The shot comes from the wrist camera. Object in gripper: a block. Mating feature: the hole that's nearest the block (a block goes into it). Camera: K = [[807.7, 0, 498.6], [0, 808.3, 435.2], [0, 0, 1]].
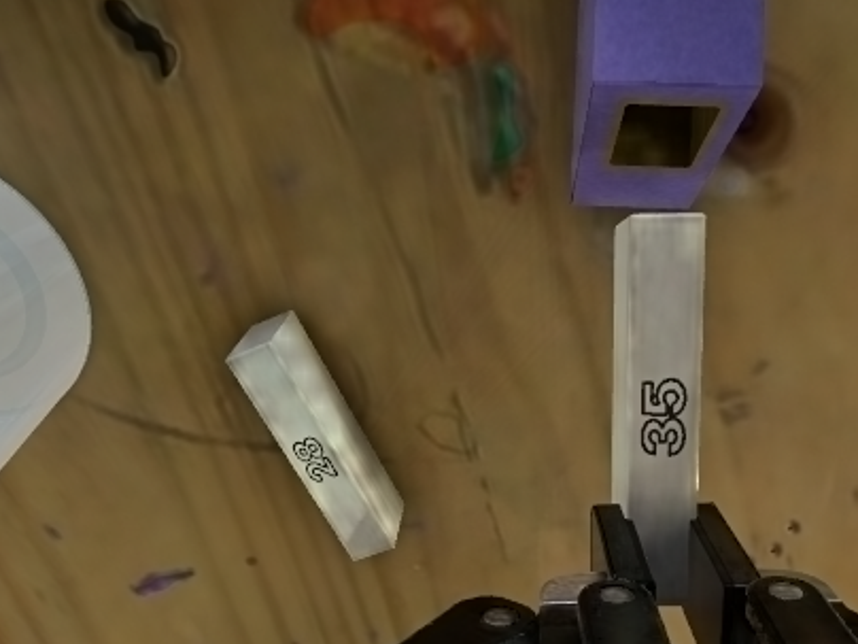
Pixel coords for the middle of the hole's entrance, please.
[660, 138]
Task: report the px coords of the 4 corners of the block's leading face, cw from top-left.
[614, 225], [629, 213], [707, 212], [680, 224]
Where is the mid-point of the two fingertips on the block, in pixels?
[650, 549]
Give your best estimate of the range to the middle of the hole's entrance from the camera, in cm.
17.7 cm
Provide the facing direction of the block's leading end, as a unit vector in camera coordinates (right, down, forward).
[-0.01, -0.99, -0.17]
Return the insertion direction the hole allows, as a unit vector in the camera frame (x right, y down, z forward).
[0.05, -1.00, 0.07]
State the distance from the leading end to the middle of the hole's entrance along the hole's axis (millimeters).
18 mm
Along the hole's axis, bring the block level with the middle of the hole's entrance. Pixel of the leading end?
[660, 129]
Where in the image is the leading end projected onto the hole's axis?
[657, 226]
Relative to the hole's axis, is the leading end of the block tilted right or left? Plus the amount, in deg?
left, 1°
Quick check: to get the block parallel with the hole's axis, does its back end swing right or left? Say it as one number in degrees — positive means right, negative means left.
-1
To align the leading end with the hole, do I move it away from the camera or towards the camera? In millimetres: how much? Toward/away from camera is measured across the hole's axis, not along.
away, 4 mm
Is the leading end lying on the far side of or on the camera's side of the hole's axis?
camera's side
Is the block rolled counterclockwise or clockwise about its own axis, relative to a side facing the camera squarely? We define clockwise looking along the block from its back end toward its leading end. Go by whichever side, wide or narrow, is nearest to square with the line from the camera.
clockwise
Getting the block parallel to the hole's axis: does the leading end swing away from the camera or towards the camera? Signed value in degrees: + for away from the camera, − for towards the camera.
14
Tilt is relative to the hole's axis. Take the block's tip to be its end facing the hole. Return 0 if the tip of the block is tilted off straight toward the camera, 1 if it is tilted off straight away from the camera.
0
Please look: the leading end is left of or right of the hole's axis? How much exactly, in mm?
0 mm
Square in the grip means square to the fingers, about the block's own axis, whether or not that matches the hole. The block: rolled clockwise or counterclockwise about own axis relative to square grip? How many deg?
0°
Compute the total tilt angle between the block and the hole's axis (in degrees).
14°
